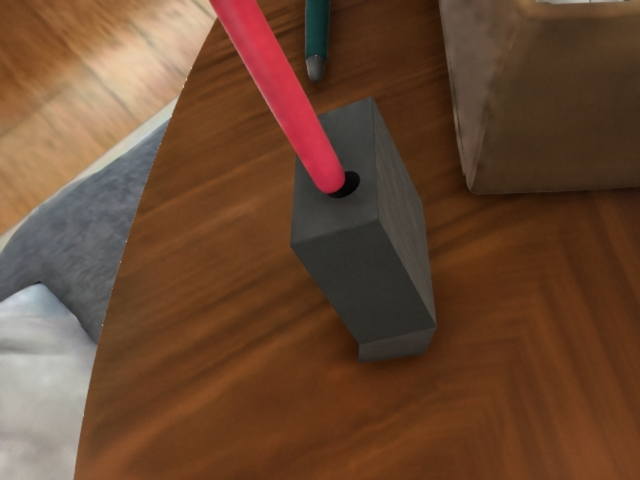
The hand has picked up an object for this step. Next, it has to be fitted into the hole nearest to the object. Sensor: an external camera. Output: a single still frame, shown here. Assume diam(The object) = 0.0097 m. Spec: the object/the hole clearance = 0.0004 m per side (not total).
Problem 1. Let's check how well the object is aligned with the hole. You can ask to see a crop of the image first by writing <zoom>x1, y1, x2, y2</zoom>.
<zoom>260, 90, 400, 230</zoom>
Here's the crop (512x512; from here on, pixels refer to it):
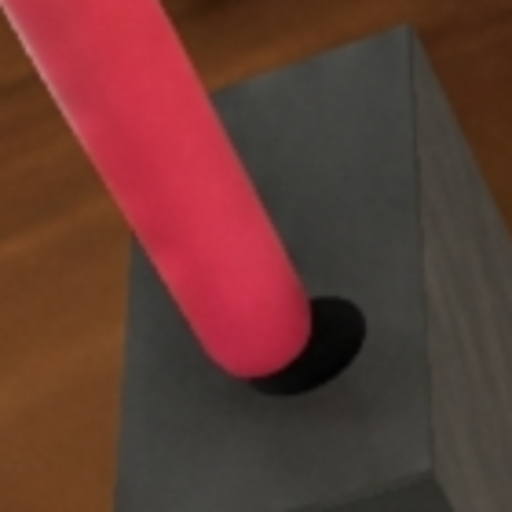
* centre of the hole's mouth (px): (304, 346)
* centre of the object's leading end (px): (270, 349)
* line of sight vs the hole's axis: 51.2°
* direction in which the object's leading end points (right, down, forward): [0.39, 0.63, 0.67]
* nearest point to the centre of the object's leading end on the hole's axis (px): (297, 334)
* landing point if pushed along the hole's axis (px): (276, 360)
